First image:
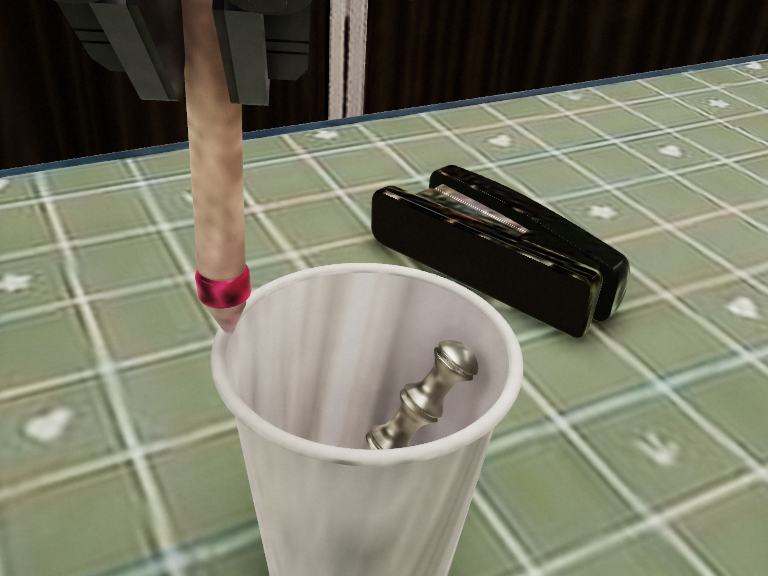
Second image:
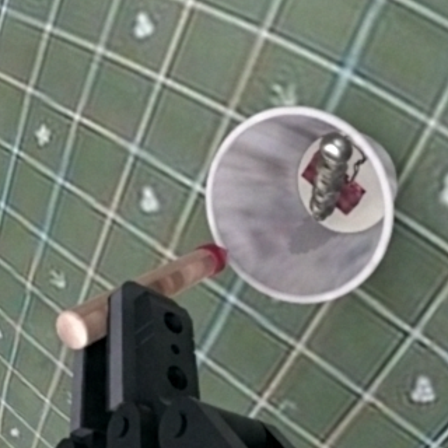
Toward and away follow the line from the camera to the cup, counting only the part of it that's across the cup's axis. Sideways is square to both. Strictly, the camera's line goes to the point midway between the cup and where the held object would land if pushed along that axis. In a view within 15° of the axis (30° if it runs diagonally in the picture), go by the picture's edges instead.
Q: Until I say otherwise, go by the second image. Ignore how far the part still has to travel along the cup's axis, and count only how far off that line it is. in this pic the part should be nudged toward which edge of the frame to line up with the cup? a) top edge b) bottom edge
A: a

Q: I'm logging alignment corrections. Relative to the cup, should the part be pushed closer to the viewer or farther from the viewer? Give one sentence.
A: It should be pushed closer to the viewer.
